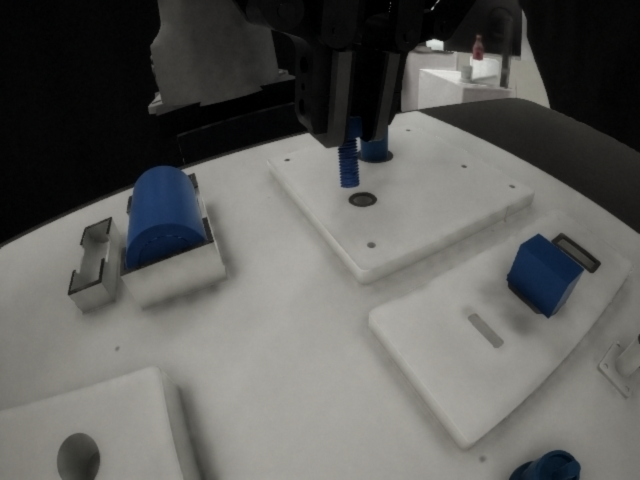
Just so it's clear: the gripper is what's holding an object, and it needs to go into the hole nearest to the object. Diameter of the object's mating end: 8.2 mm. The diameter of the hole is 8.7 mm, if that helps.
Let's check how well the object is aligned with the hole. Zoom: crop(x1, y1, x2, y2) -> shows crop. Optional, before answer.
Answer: crop(320, 110, 430, 220)
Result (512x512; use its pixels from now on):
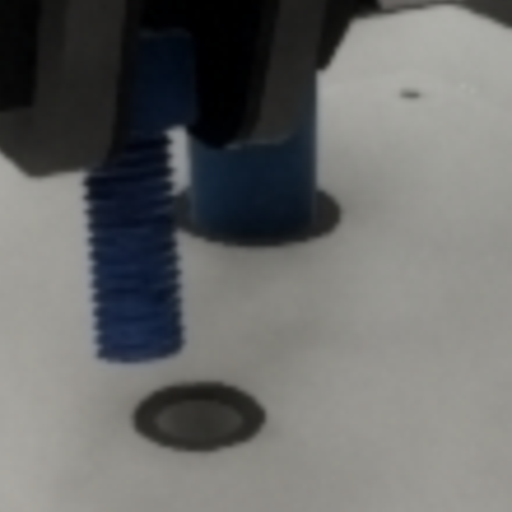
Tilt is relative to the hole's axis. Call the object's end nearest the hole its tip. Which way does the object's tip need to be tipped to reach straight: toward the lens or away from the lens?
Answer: Away from the lens, by 16°.
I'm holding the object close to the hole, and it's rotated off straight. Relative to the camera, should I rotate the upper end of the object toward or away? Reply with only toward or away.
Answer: toward
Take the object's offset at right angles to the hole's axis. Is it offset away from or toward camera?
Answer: Toward
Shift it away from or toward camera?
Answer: Away
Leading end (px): [140, 352]
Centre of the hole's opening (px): [198, 415]
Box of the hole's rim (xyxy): [154, 392, 243, 440]
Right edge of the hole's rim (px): [243, 415]
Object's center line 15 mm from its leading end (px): [129, 188]
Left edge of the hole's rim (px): [153, 416]
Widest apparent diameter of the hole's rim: 89 px
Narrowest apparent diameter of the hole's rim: 48 px
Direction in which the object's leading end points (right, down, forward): [0.09, 0.92, 0.39]
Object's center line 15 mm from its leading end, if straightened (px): [134, 200]
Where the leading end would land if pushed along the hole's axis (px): [143, 456]
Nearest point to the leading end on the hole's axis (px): [197, 314]
